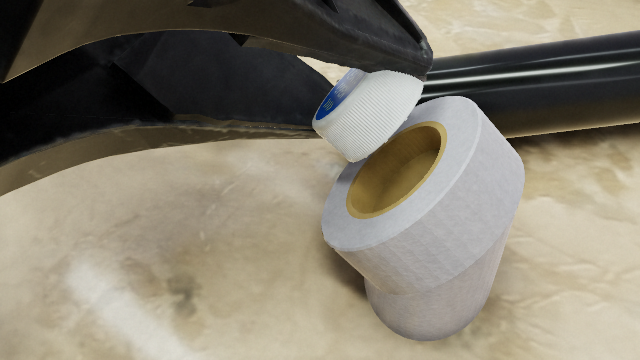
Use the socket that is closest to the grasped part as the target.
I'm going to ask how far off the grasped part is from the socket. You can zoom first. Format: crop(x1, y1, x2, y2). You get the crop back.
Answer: crop(310, 30, 530, 250)
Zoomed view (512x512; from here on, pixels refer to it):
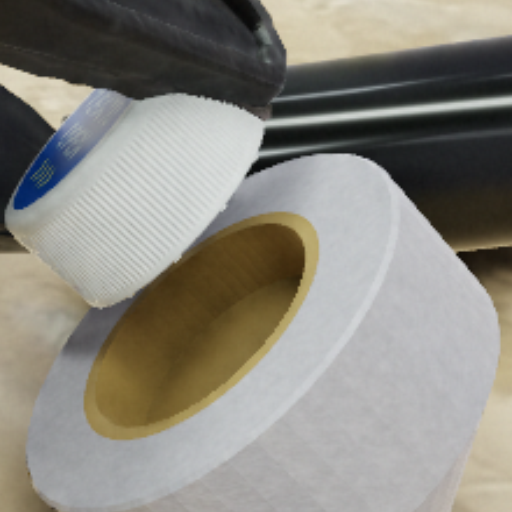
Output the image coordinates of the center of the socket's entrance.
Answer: (196, 322)
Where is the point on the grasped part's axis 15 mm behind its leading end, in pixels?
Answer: (84, 130)
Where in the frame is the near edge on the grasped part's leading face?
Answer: (201, 237)
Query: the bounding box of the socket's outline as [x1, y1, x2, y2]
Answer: [96, 223, 305, 426]
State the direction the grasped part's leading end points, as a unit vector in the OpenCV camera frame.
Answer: [0.74, 0.62, 0.25]
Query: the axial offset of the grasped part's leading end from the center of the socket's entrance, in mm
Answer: 8.2 mm
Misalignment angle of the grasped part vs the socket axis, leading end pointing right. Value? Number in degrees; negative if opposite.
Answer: +4
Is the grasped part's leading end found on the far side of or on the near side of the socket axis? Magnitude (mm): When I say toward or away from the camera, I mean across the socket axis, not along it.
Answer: Far side, 9.2 mm
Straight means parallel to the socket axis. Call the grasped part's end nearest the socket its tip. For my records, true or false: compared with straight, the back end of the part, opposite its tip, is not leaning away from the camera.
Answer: False
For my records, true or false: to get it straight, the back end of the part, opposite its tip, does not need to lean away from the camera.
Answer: True
